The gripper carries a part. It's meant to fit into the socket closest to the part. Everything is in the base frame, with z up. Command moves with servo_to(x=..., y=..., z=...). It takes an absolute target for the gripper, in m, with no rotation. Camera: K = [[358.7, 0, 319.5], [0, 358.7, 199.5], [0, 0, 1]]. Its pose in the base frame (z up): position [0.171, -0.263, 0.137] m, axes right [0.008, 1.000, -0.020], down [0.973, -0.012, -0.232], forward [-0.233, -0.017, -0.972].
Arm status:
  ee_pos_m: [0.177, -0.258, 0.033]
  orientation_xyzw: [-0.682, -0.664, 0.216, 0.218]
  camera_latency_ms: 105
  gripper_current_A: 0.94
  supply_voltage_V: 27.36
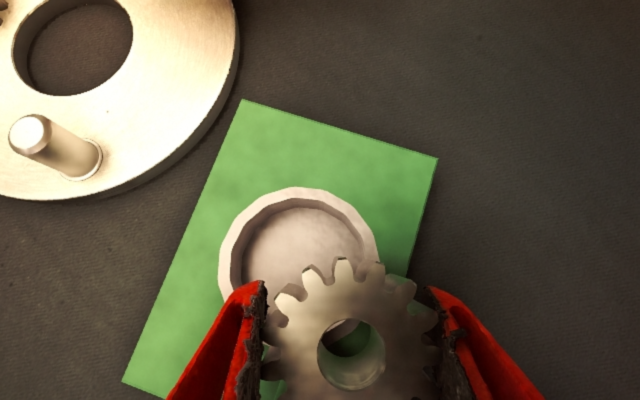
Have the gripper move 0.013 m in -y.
servo_to(x=0.177, y=-0.271, z=0.033)
